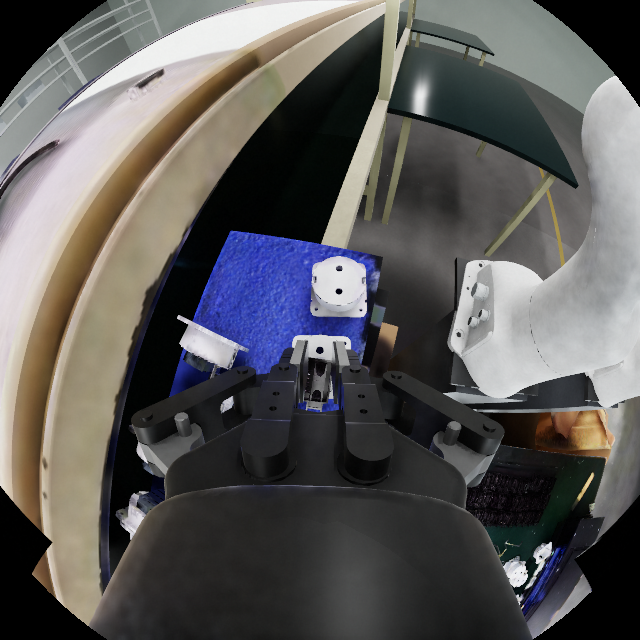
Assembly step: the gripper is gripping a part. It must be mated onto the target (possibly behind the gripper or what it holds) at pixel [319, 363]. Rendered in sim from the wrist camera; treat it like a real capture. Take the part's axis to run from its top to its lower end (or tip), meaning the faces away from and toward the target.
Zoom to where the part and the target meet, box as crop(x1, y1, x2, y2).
crop(230, 310, 390, 470)
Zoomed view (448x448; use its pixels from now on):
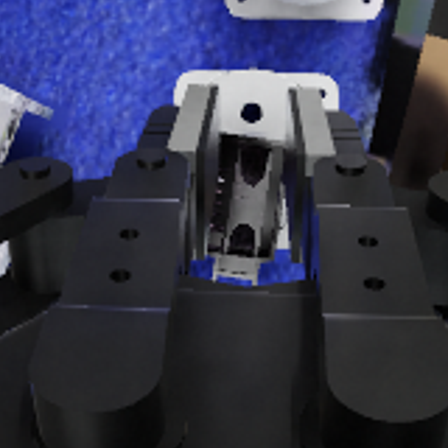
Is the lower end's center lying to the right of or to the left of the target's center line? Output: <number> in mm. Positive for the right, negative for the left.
-1.1
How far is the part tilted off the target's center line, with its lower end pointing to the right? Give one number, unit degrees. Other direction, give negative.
-2.3
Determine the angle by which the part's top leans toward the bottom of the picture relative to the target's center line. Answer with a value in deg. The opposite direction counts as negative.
18.9
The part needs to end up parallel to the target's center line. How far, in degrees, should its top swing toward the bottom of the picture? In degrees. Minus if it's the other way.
-18.9
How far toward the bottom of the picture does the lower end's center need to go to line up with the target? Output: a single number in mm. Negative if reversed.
-12.6
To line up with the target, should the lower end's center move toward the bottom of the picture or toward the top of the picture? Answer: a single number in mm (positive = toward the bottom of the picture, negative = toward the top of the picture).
-12.6
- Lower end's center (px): x=243, y=200
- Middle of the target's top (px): x=249, y=150
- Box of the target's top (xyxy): [167, 69, 333, 235]
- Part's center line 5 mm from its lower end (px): x=243, y=206
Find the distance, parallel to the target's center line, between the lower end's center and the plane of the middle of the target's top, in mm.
Hard to tell from nearly end-on: roughly 0 to 17 mm. A look from the side would settle it.
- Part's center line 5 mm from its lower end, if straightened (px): x=242, y=199
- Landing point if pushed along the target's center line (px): x=245, y=202
